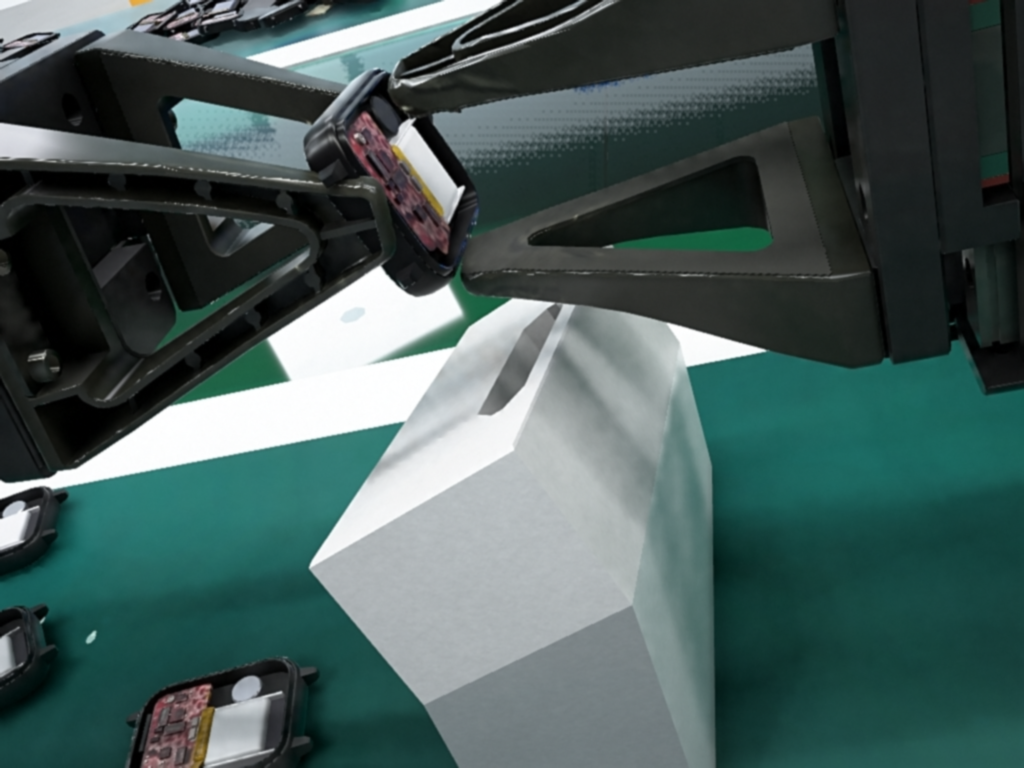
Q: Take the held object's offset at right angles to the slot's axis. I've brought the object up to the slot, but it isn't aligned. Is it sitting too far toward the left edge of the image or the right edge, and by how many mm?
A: The right edge, 0.7 mm
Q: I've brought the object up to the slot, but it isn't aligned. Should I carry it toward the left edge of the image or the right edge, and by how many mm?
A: The left edge, 0.7 mm
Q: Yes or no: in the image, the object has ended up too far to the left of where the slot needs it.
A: No
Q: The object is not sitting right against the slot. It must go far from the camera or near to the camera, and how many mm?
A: Far from the camera, by 2.5 mm.
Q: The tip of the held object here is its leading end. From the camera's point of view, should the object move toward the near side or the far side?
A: Toward the far side.
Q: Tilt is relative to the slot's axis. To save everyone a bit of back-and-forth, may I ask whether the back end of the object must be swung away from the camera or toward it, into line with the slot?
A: Away
